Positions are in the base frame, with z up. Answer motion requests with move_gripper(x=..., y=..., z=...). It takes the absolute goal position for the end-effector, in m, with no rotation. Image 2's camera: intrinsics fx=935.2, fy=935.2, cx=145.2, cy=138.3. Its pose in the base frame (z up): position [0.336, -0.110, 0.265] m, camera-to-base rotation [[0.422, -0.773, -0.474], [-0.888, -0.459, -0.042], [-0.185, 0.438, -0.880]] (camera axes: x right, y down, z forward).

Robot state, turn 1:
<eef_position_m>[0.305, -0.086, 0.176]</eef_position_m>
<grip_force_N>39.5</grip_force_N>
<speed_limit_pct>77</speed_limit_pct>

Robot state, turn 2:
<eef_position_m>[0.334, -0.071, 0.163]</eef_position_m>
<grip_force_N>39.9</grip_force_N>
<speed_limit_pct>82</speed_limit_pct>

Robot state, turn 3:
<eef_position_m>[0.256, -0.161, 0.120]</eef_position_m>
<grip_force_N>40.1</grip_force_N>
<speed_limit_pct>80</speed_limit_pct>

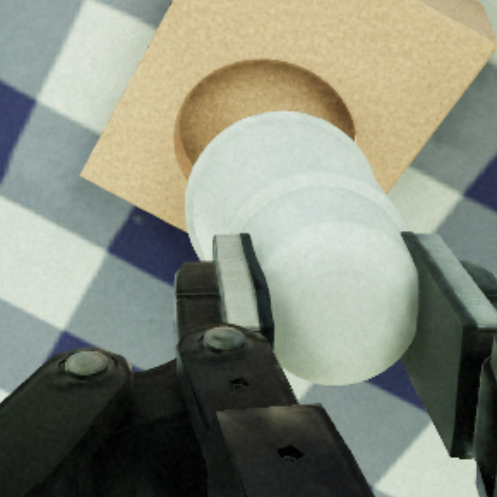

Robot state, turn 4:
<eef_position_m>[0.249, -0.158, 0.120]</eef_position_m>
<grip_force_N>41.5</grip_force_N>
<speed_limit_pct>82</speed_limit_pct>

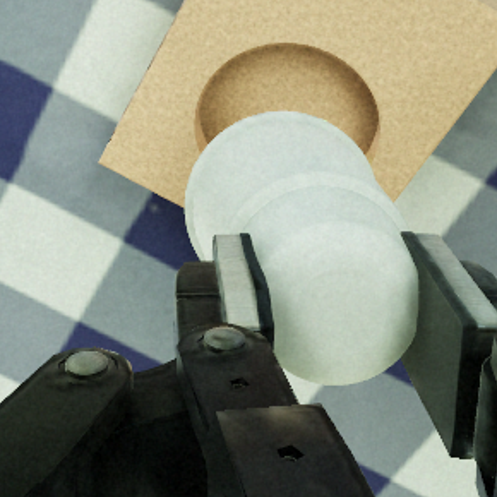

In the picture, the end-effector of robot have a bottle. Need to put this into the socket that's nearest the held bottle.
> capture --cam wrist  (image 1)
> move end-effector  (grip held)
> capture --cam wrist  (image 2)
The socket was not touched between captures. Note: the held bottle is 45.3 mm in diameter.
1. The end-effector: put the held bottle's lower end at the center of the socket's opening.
move_gripper(x=0.250, y=-0.156, z=0.083)
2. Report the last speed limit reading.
82%
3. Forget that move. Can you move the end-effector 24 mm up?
move_gripper(x=0.249, y=-0.158, z=0.144)
